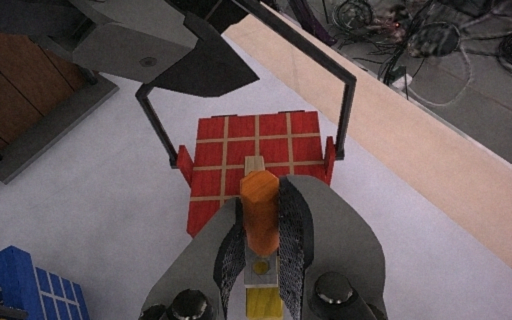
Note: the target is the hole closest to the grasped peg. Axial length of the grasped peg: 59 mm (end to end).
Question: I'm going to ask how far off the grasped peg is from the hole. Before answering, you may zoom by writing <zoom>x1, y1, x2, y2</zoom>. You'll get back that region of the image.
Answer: <zoom>190, 210, 290, 310</zoom>
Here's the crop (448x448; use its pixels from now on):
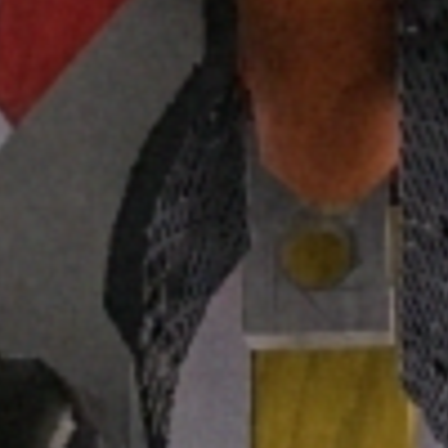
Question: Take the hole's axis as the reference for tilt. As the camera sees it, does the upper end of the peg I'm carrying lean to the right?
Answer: Yes
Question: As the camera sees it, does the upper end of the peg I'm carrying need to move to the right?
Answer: No
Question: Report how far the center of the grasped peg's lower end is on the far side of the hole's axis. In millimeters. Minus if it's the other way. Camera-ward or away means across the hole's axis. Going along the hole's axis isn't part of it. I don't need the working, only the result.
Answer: 1
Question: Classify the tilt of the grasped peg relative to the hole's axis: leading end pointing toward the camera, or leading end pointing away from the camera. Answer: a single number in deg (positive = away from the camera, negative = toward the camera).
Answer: -5
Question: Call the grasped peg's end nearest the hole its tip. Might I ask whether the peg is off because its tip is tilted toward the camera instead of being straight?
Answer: Yes
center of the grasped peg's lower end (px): (335, 200)
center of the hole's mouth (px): (315, 249)
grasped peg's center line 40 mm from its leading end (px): (321, 12)
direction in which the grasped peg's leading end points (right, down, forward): [0.05, 0.61, 0.79]
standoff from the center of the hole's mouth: 12 mm
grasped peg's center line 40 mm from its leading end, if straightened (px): (297, 56)
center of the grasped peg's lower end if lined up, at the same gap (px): (305, 219)
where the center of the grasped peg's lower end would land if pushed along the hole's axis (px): (343, 231)
